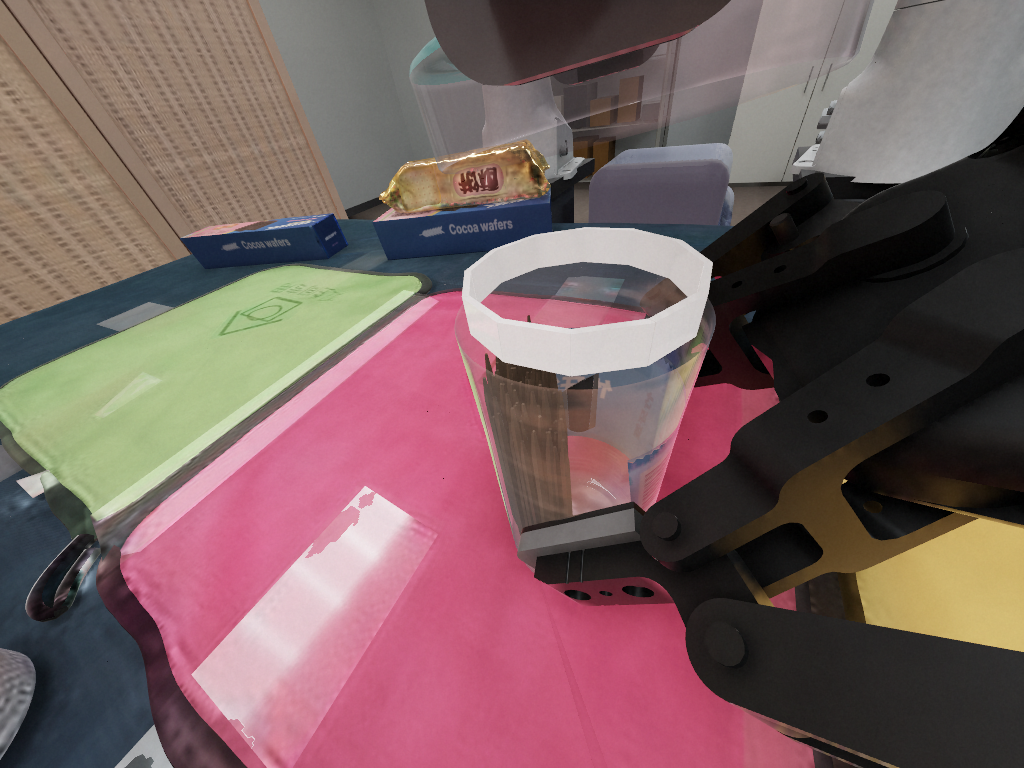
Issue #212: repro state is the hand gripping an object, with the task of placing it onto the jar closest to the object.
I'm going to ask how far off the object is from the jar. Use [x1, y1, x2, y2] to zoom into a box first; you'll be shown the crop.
[310, 0, 940, 630]
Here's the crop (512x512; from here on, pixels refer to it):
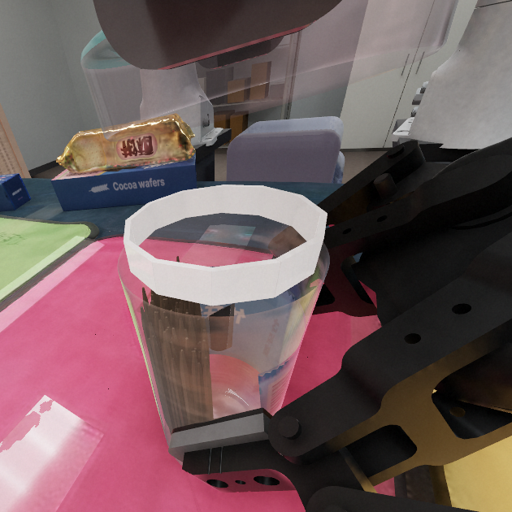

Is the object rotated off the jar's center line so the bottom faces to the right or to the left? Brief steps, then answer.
Bottom at (244, 97)
10 mm back along its center line: (240, 22)
If it were straight, that would be at (248, 20)
The difference has a component of 7.8 px to the left
At about 6.45 px/mm, that's 7.8 / 6.45 = 1.2 mm
Its back end leans asin(1.2 / 10) = 7° that way, so its bottom points to the right
So: right

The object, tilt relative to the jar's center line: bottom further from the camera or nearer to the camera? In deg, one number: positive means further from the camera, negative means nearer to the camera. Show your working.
Bottom at (244, 97)
10 mm back along its center line: (240, 22)
If it were straight, that would be at (248, 20)
The difference has a component of 0.1 px further from the camera
At about 0.7 px/mm, that's 0.1 / 0.7 = 0.1 mm
Its back end leans asin(0.1 / 10) = 1° that way, so its bottom points nearer to the camera
So: -1
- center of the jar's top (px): (218, 216)
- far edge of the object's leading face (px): (241, 90)
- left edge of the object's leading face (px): (113, 134)
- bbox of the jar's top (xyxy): [124, 184, 328, 269]
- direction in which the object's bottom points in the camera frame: [0.24, 0.76, 0.61]
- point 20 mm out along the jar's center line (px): (219, 118)
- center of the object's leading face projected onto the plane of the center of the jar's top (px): (238, 216)
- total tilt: 7°
